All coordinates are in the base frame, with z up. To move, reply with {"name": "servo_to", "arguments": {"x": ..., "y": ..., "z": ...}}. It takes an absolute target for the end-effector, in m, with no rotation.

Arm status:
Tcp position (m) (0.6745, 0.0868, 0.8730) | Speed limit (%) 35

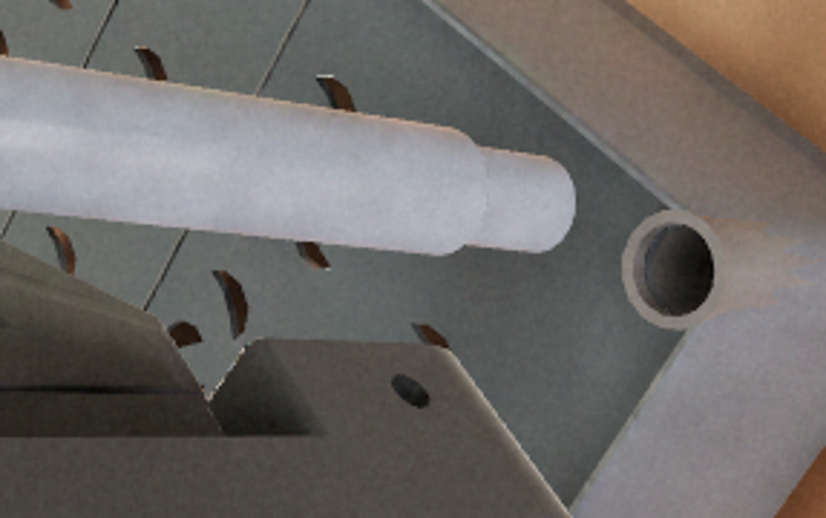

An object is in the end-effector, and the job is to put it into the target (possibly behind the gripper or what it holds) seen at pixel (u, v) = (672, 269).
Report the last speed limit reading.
35%
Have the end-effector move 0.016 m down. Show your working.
Now at (0.6745, 0.0868, 0.8730)
Move by (0.0000, 0.0000, -0.0160)
x: 0.6745 + 0.0000 = 0.6745
y: 0.0868 + 0.0000 = 0.0868
z: 0.8730 - 0.0160 = 0.8570
So: {"name": "servo_to", "arguments": {"x": 0.6745, "y": 0.0868, "z": 0.8570}}
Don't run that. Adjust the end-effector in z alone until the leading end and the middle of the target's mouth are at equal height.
{"name": "servo_to", "arguments": {"x": 0.6745, "y": 0.0868, "z": 0.8437}}
